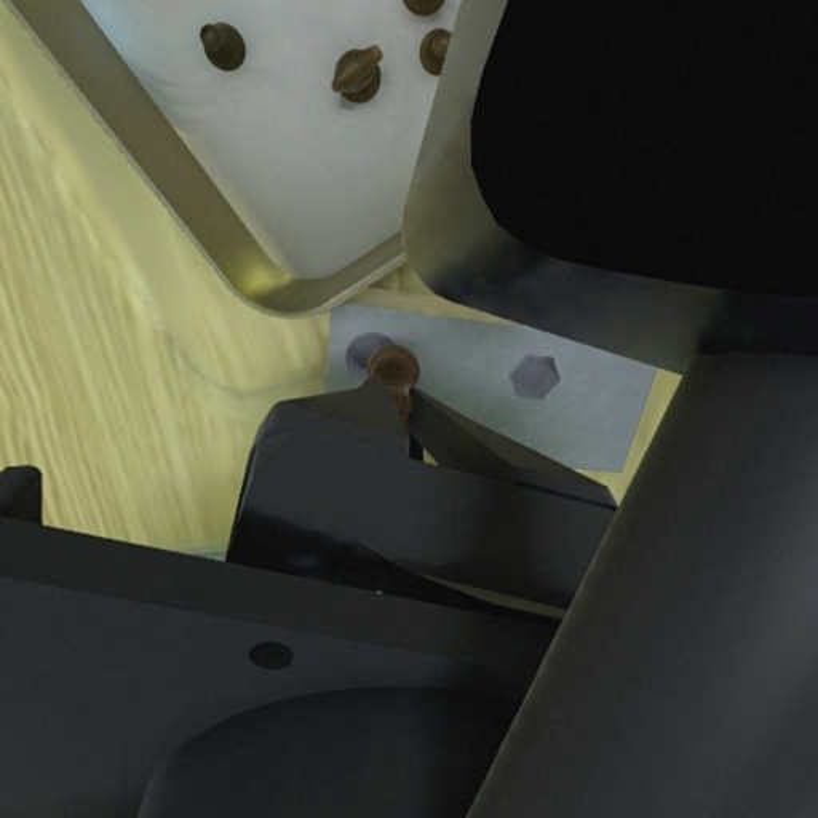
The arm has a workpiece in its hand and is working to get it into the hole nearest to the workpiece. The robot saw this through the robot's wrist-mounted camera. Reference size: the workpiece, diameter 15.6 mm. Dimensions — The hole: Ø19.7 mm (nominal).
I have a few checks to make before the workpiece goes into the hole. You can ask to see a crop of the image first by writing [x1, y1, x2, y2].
[270, 230, 490, 450]
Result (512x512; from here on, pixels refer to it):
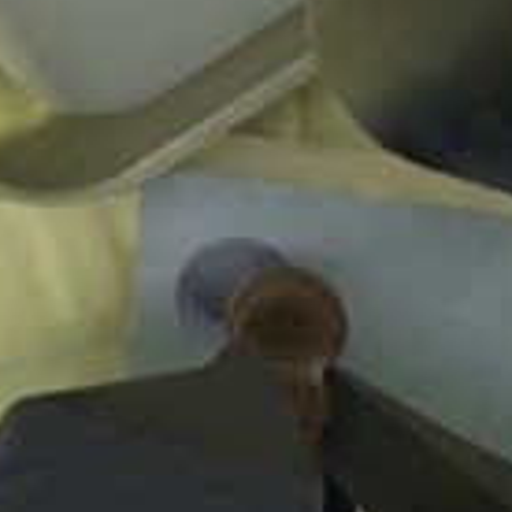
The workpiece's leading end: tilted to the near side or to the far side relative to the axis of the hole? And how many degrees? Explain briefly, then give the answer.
If it were straight, the workpiece would be seen about 20° from end-on
It's seen about 28° from end-on
Its rear end leans 28 - 20 = 8° to the far side, so its leading end points to the near side
Final answer: near side, 8°
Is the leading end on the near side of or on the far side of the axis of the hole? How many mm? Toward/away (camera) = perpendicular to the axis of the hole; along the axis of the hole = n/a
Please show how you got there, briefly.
Leading end at [287, 319], hole at [238, 298]
Gap along the axis ≈ 34.6 mm
Pushed straight in, it lands at [284, 241]
Its miss has a component of 58.2 px to the near side
Scale that way ≈ 6.21 px/mm
Offset = 58.2 / 6.21 = 9.4 mm
Final answer: near side, 9.4 mm
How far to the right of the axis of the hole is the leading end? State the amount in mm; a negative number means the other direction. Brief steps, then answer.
Leading end at [287, 319], hole at [238, 298]
Gap along the axis ≈ 34.6 mm
Pushed straight in, it lands at [284, 241]
Its miss has a component of 44.4 px right
Scale that way ≈ 6.49 px/mm
Offset = 44.4 / 6.49 = 6.8 mm
Final answer: 6.8
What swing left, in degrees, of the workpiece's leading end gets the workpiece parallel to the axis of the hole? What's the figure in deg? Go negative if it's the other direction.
0
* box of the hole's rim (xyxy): [175, 237, 301, 356]
